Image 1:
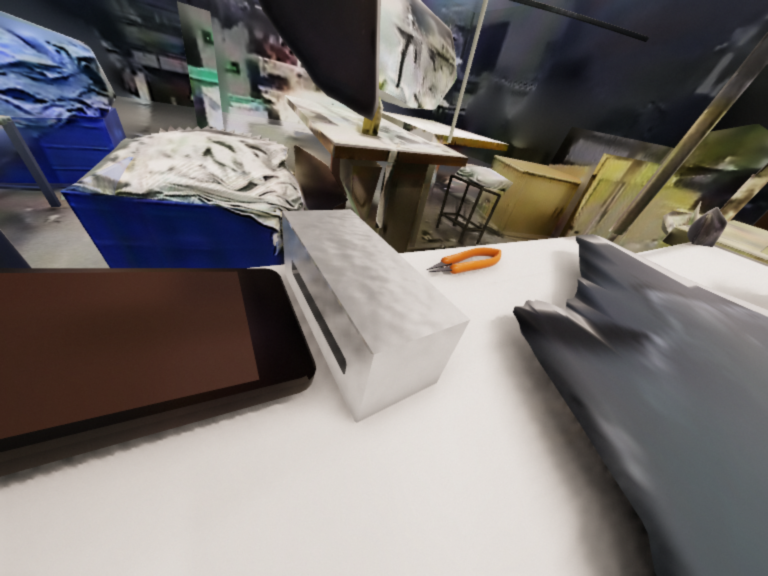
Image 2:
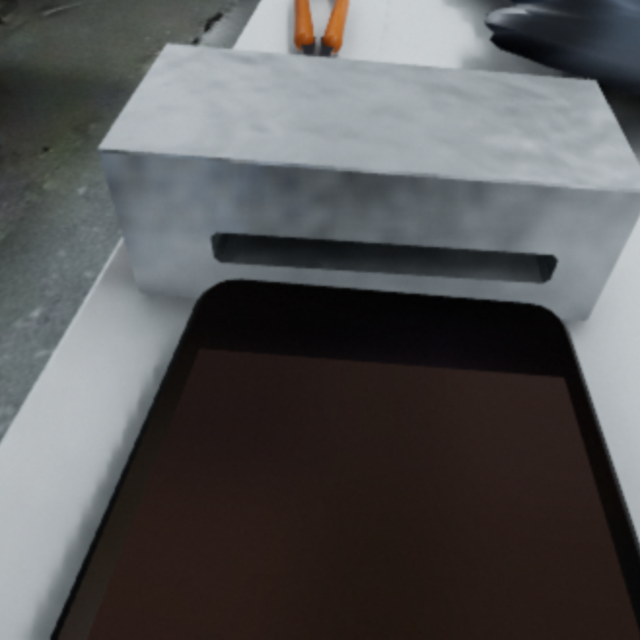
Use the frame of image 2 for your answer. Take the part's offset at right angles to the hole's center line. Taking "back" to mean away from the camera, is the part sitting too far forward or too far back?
too far back
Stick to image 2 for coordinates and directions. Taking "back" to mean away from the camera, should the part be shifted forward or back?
forward
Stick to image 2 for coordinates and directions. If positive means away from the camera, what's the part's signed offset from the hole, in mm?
+4 mm
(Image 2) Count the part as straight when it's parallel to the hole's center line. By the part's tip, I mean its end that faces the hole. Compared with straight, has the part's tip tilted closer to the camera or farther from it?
Farther from the camera.
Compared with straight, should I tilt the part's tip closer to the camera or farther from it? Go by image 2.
Closer to the camera.
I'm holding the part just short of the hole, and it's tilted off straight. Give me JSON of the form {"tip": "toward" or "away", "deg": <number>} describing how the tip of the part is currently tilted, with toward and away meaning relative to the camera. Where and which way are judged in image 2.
{"tip": "away", "deg": 9}
